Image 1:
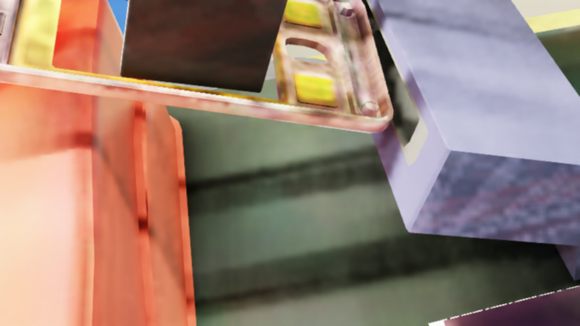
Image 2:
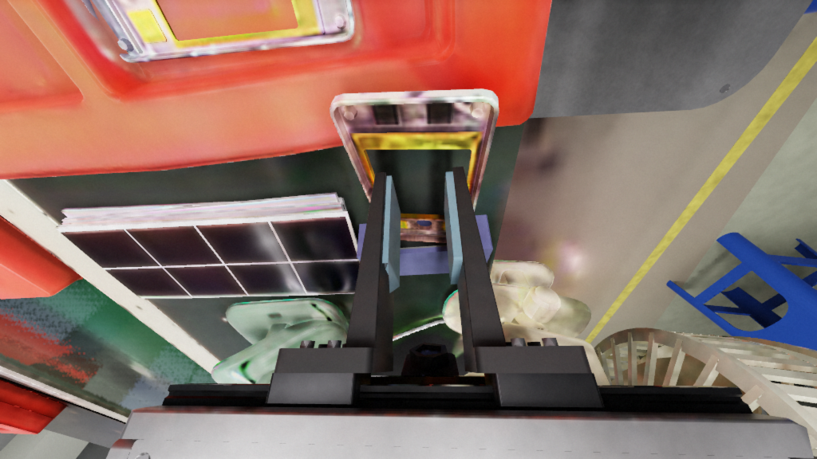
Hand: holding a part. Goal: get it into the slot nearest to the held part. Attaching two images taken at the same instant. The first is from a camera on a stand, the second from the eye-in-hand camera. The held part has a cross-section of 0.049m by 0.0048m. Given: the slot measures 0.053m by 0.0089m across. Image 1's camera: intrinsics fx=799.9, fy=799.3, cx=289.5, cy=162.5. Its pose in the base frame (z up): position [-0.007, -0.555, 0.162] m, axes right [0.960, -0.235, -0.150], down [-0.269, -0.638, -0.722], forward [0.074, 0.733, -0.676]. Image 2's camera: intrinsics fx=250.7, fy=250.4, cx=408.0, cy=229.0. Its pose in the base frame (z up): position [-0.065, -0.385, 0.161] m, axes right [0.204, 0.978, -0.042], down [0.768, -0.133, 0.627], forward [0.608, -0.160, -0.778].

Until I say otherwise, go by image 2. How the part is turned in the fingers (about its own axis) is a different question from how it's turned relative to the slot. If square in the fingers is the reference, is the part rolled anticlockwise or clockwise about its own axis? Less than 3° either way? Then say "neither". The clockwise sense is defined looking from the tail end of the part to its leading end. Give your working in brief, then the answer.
Across its leading end, its midline runs from [389, 236] to [463, 240]
Square in the fingers, that would run from [388, 240] to [463, 236]
So it's rolled about 6° clockwise
Final answer: Clockwise
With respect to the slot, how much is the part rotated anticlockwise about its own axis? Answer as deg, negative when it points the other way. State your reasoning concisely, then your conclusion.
Across its leading end, its midline runs from [389, 236] to [463, 240]
Matched to the slot, that would run from [388, 240] to [463, 236]
So it's rolled about 7° clockwise
Final answer: -7
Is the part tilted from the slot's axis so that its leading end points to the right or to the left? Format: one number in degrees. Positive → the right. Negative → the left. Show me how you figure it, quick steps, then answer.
Leading end at [425, 238]
50 mm back along its center line: [420, 190]
If it were straight, that would be at [417, 190]
The difference has a component of 2.6 px to the right
At about 2.3 px/mm, that's 2.6 / 2.3 = 1.1 mm
Its tail end leans asin(1.1 / 50) = 1° that way, so its leading end points to the left
Final answer: -1
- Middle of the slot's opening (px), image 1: [383, 66]
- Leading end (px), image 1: [375, 61]
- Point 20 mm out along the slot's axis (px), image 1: [304, 55]
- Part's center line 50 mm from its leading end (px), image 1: [171, 27]
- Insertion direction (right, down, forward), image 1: [0.95, 0.10, 0.29]
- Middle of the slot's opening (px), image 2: [422, 239]
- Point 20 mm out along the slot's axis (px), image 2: [419, 224]
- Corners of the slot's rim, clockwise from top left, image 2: [380, 236], [465, 230], [466, 243], [380, 249]
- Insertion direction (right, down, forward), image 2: [0.13, 0.45, 0.88]
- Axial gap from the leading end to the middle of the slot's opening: 1.4 mm
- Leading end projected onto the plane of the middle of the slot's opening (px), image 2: [425, 239]
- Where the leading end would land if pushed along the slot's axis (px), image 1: [380, 61]
